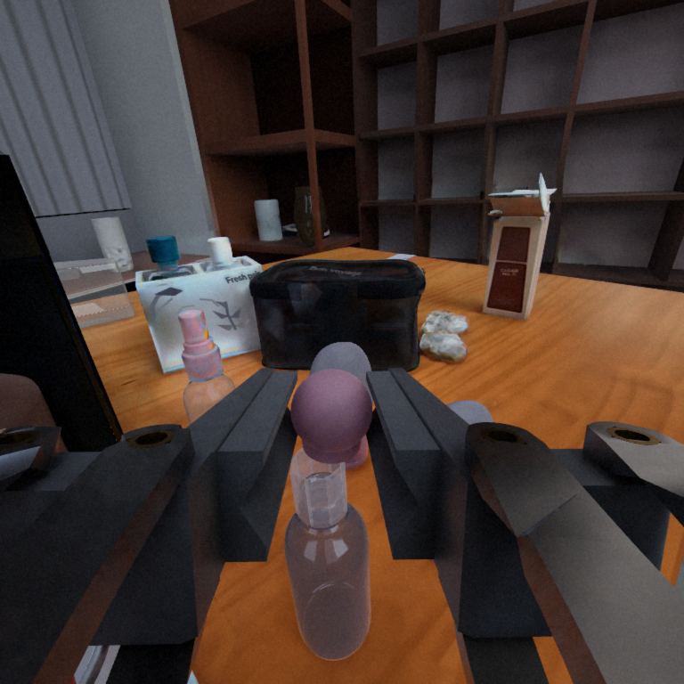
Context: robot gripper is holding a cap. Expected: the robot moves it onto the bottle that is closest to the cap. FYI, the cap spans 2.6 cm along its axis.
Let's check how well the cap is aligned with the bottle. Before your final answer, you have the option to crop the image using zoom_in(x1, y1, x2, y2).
zoom_in(280, 330, 460, 510)
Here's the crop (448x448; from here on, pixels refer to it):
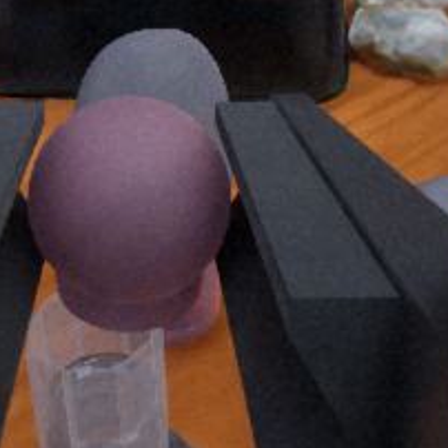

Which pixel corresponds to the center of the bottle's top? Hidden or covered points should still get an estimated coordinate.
(94, 323)

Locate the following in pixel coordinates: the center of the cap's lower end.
(129, 279)

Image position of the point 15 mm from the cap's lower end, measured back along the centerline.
(129, 184)

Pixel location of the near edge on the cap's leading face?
(136, 333)

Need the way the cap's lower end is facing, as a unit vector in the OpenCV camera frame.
[-0.01, 0.91, 0.41]

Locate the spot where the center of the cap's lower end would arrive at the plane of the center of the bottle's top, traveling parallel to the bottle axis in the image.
(132, 305)

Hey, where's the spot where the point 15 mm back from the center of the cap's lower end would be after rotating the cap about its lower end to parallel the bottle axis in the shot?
(121, 185)

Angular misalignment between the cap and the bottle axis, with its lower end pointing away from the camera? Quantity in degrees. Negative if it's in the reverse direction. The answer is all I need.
0

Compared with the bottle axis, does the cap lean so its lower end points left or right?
left

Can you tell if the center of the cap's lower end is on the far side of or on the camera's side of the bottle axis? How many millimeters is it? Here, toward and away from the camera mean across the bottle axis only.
2 mm to the far side

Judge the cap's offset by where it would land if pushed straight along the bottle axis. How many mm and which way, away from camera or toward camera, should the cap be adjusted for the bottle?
2 mm toward the camera.
